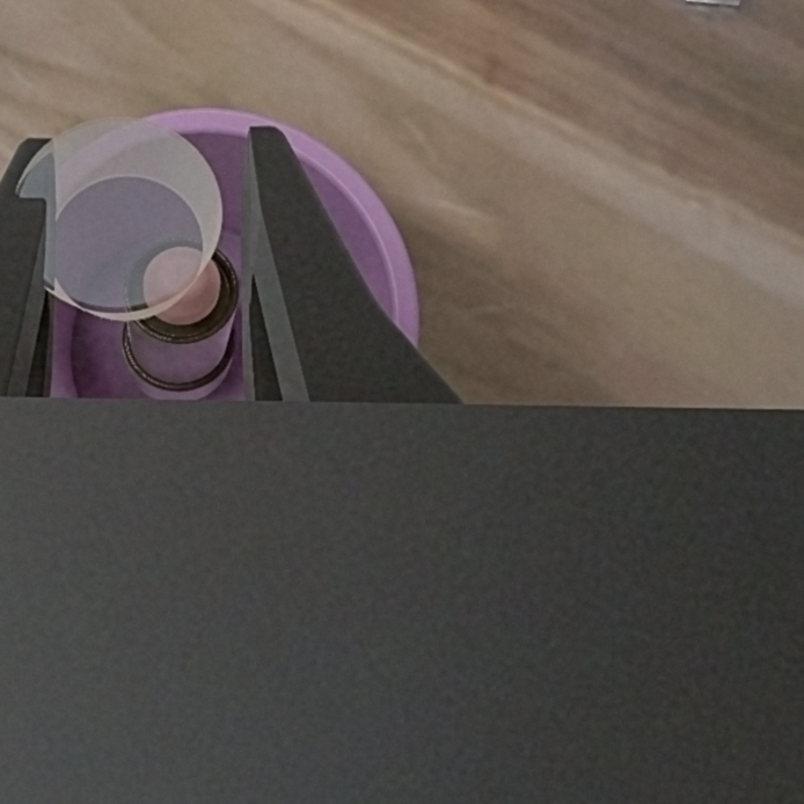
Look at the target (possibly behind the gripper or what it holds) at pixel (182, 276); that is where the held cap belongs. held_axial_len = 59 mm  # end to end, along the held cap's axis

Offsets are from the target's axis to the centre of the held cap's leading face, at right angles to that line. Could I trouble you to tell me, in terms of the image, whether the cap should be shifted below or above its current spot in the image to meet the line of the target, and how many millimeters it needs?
Below, 2.7 mm
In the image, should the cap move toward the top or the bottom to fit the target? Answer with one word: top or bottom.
bottom
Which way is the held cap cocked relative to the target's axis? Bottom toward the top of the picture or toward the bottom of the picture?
Up
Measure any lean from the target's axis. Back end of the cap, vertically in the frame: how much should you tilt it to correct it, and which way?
9°, up
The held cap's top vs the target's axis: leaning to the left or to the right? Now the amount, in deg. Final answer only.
0°
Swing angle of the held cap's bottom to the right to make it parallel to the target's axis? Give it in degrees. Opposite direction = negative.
0
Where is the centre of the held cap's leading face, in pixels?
(126, 248)
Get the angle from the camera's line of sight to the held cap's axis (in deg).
3°
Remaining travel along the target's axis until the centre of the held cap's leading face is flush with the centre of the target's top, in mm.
Can't tell exactly when looking along the axis: roughly 0 to 13 mm. A look from the side would settle it.
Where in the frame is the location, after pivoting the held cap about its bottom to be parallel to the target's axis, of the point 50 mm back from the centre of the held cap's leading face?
(121, 145)
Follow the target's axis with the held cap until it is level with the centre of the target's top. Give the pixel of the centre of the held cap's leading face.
(126, 256)
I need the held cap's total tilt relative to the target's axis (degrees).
9°
